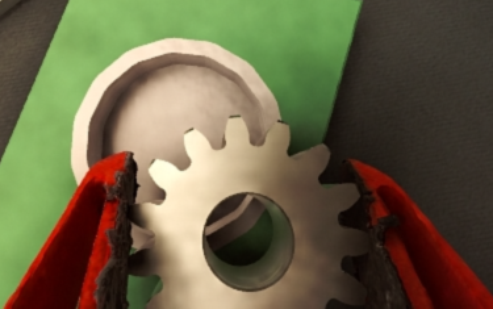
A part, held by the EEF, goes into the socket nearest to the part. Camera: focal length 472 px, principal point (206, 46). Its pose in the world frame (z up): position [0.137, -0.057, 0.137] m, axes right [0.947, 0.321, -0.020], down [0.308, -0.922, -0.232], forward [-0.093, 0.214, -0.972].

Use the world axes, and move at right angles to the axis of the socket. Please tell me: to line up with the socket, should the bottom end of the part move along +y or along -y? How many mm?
+y, 13.3 mm

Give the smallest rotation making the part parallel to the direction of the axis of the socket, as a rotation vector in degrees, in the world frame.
[4, 0, 0]

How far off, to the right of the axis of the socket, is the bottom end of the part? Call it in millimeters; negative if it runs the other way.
14.1

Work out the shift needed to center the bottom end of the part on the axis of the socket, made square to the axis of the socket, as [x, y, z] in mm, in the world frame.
[-19.4, 13.3, 0.0]

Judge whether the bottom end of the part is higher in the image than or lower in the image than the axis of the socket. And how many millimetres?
lower, 18.8 mm

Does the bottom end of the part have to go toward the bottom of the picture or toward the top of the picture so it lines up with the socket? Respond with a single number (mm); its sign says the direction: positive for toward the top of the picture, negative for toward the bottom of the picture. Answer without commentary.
18.8

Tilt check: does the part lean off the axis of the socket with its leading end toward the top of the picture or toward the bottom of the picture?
down

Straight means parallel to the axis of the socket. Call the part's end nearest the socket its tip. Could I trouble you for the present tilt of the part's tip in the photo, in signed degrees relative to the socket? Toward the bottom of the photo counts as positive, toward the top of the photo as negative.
+4°
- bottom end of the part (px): (239, 228)
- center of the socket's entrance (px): (177, 142)
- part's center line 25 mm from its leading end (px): (248, 240)
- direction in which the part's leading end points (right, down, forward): [0.00, 0.29, 0.96]

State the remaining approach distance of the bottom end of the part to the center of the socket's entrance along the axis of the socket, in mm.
Can't tell exactly from nearly end-on: about 0 to 12 mm. A look from the side would settle it.
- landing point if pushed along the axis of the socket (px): (238, 226)
